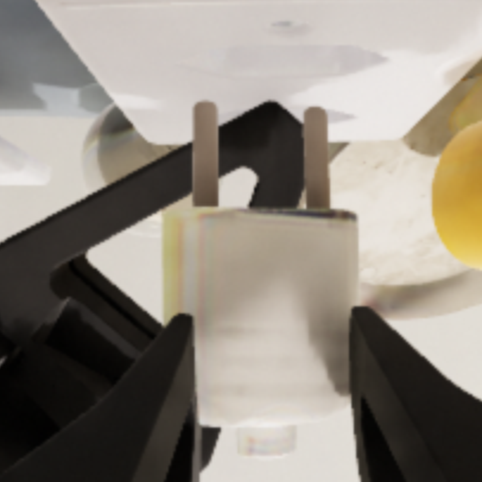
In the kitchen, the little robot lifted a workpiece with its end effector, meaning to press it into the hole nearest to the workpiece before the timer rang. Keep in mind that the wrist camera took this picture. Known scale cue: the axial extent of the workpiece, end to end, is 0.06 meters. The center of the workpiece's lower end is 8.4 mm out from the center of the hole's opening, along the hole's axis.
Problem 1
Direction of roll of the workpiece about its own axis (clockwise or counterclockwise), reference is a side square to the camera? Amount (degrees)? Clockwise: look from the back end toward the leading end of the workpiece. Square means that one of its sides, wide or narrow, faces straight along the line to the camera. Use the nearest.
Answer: clockwise, 16 deg
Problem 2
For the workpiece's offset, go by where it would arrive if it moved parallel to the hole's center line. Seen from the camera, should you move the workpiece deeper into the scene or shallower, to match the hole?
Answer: Deeper
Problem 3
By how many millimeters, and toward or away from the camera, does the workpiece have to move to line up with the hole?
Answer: 3.2 mm away from the camera.
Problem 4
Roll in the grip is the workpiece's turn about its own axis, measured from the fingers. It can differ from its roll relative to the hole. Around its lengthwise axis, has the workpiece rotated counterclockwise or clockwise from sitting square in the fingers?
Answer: clockwise
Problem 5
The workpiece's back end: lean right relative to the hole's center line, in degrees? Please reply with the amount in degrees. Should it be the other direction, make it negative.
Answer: 0
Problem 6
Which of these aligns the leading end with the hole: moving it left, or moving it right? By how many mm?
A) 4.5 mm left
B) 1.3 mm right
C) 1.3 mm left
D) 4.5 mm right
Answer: D
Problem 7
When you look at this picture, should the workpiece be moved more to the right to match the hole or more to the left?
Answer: right
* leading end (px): (261, 104)
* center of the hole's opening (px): (285, 62)
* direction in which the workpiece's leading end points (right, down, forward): [-0.01, -0.97, 0.24]
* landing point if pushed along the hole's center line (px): (260, 58)
